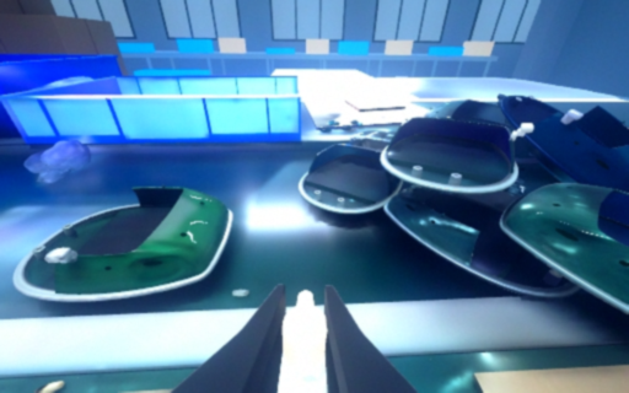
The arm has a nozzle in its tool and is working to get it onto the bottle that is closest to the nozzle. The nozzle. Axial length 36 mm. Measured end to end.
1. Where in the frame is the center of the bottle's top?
[309, 368]
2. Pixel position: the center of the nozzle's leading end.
[304, 348]
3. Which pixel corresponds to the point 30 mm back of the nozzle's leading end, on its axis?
[303, 304]
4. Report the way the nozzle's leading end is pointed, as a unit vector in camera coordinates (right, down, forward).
[-0.01, 0.83, 0.57]
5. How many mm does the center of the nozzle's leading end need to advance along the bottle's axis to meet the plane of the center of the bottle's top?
11.7 mm
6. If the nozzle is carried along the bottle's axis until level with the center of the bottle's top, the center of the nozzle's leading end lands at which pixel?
[304, 363]
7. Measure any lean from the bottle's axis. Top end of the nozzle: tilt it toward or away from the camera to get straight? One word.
away
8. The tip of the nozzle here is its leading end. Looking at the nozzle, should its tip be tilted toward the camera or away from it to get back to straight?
toward
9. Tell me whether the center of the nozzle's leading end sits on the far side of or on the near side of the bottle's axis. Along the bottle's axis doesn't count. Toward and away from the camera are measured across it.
far side
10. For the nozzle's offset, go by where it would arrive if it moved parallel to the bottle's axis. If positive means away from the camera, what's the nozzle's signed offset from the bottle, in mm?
+2.1 mm
